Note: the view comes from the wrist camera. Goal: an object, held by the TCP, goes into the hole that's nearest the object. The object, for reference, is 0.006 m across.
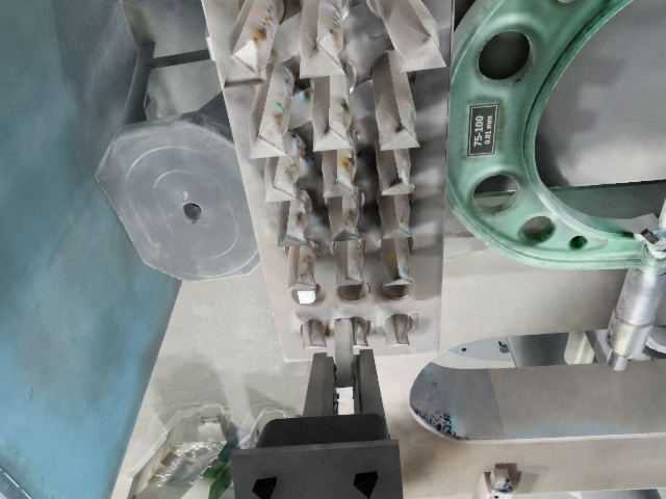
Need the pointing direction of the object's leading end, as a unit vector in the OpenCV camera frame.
[-0.02, -0.75, 0.66]
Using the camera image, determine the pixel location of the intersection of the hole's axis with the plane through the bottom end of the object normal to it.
(353, 318)
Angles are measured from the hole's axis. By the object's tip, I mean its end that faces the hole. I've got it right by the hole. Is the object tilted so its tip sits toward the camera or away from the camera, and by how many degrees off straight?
Tip toward the camera, 10°
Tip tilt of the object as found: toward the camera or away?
As found, the tip is tilted 10° toward the camera.
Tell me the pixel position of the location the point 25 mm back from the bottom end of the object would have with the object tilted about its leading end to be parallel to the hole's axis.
(343, 379)
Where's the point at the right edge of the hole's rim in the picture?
(369, 290)
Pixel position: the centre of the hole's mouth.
(352, 290)
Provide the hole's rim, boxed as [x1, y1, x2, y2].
[337, 278, 368, 302]
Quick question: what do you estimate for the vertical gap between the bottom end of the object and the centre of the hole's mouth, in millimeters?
14.4 mm
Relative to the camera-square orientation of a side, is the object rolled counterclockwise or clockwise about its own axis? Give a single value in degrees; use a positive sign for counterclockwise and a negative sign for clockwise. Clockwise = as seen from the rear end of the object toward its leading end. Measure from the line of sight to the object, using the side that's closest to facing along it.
4
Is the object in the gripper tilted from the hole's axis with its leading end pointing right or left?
Left
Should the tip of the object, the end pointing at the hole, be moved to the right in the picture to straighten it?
Yes
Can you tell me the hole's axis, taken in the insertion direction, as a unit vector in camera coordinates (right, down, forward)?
[0.01, -0.63, 0.78]
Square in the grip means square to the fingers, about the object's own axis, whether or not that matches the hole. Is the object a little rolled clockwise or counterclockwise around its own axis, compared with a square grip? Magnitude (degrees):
0 degrees
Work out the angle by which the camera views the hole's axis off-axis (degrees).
43 degrees
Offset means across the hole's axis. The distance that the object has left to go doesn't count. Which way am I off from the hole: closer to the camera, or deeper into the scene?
Deeper into the scene.
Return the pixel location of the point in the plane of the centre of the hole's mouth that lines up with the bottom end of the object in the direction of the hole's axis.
(343, 294)
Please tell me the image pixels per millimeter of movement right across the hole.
2.7
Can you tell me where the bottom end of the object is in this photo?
(343, 322)
